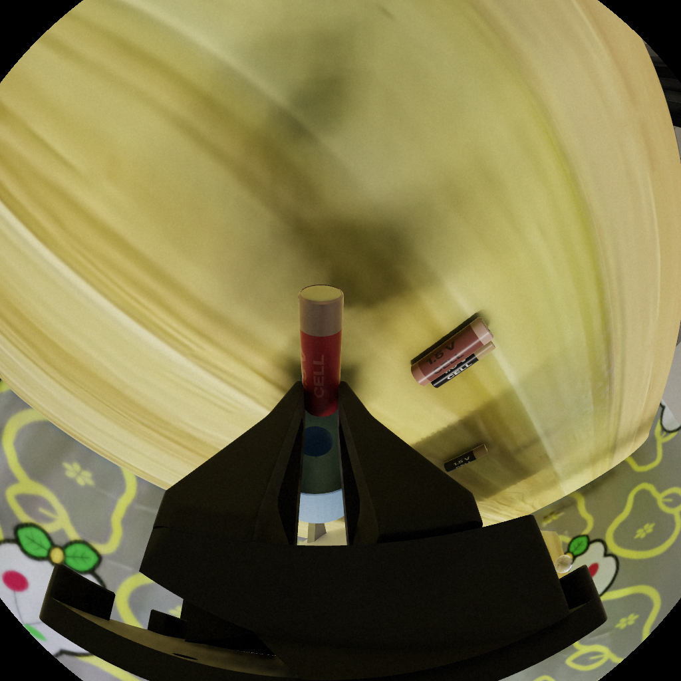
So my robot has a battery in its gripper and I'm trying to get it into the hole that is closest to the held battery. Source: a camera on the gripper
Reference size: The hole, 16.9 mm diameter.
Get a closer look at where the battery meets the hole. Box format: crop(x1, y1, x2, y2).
crop(180, 310, 400, 530)
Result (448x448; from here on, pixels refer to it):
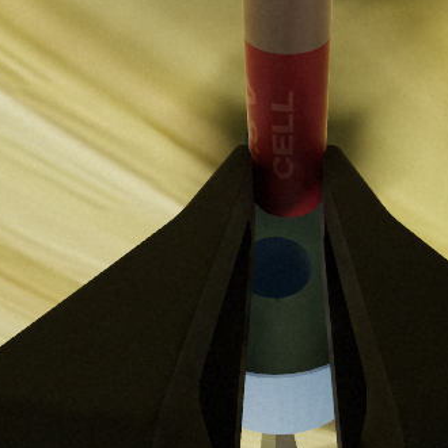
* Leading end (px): [288, 197]
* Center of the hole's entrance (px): [275, 266]
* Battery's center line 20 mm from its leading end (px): [287, 120]
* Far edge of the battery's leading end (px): [287, 173]
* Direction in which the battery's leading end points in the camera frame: [-0.04, 0.84, 0.55]
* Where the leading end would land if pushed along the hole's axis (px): [288, 259]
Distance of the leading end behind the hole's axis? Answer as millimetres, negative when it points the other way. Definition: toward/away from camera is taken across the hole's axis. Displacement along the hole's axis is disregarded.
2
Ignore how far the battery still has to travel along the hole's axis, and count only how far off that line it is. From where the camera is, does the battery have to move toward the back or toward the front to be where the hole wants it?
front
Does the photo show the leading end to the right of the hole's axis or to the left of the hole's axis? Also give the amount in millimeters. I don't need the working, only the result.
Right, 3 mm
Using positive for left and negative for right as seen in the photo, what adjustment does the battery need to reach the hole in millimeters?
+3 mm
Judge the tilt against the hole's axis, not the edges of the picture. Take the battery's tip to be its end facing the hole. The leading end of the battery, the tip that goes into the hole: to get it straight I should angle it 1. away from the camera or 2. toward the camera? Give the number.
1
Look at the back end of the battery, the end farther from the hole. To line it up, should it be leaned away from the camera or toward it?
Toward it
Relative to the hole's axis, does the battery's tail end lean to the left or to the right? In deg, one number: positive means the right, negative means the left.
0
